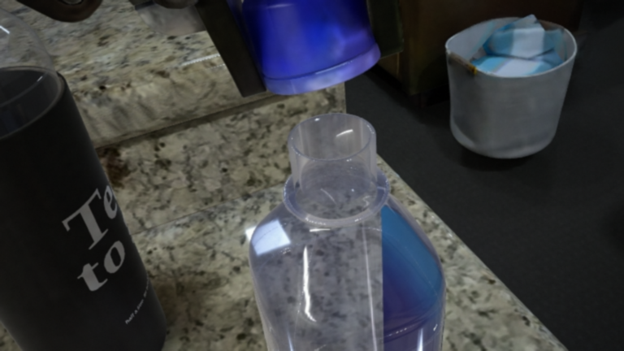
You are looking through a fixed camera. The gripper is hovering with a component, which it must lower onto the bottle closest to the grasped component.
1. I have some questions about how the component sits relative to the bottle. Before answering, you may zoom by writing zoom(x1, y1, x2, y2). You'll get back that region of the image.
zoom(210, 0, 430, 220)
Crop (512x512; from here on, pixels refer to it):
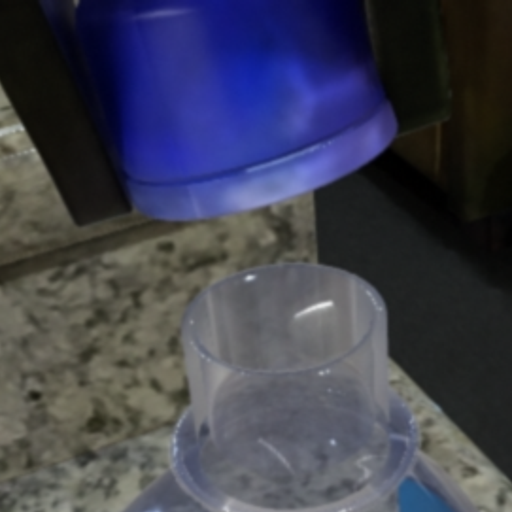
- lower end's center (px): (264, 163)
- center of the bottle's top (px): (282, 318)
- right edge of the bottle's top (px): (386, 308)
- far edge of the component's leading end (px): (265, 126)
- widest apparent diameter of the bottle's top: 207 px
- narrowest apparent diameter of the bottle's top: 116 px
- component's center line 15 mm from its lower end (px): (225, 32)
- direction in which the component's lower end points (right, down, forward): [0.28, 0.85, 0.44]
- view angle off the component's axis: 74°
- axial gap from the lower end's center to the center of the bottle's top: 21 mm
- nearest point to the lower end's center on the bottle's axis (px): (269, 164)
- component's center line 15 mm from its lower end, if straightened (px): (252, 34)
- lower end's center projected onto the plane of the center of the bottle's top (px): (278, 317)
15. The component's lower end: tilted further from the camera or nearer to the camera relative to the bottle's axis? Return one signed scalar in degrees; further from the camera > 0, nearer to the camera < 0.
-11
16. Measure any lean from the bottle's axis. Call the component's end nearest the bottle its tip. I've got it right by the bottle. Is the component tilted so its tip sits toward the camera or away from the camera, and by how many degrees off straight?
Tip toward the camera, 11°
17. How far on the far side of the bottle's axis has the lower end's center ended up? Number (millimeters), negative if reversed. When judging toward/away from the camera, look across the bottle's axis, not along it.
0
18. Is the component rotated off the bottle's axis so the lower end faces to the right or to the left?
right
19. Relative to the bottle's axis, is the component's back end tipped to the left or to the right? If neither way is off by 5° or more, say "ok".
left
